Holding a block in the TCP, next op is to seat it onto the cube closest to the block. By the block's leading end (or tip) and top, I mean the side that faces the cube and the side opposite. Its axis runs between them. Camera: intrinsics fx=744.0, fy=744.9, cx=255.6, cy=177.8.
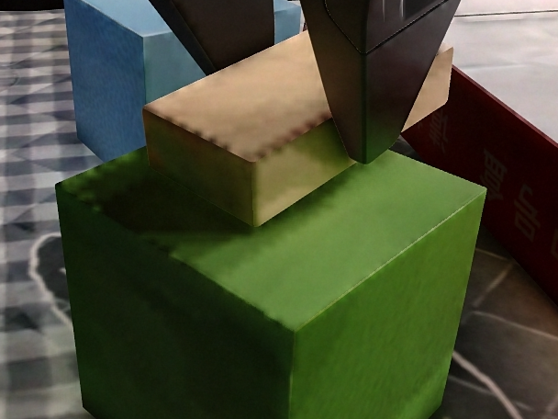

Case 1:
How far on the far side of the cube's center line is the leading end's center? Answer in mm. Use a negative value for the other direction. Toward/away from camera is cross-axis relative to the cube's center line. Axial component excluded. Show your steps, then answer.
Leading end at [306, 134], cube at [273, 184]
Gap along the axis ≈ 4.4 mm
Pushed straight on, it lands at [305, 152]
Its miss has a component of 33.5 px farther from the camera
Scale that way ≈ 2.4 px/mm
Offset = 33.5 / 2.4 = 14.0 mm
Final answer: 14.0
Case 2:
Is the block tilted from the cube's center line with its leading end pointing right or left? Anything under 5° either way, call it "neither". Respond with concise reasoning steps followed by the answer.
Leading end at [306, 134]
10 mm back along its center line: [306, 90]
If it were straight, that would be at [310, 89]
The difference has a component of 3.0 px left
At about 5.0 px/mm, that's 3.0 / 5.0 = 0.6 mm
Its top leans asin(0.6 / 10) = 3° that way, so its leading end points right
Final answer: neither
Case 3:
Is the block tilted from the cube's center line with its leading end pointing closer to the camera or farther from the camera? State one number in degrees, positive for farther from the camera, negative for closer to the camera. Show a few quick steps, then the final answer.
If it were straight, the block would be seen about 64° from end-on
It's seen about 59° from end-on
Its top leans 64 - 59 = 5° closer to the camera, so its leading end points farther from the camera
Final answer: 5
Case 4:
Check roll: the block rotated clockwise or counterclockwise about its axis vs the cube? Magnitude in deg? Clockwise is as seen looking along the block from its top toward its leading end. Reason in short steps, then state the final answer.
Across its leading end, its midline runs from [255, 111] to [364, 159]
Matched to the cube, that would run from [254, 112] to [365, 158]
So it's rolled about 2° clockwise
Final answer: 2° clockwise
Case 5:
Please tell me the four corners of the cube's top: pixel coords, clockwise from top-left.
[51, 182], [261, 95], [489, 186], [294, 334]
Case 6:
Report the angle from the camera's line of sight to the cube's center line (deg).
60
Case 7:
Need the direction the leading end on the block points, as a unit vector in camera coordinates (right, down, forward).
[0.03, 0.83, 0.56]
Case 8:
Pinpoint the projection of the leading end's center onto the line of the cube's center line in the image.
[274, 164]
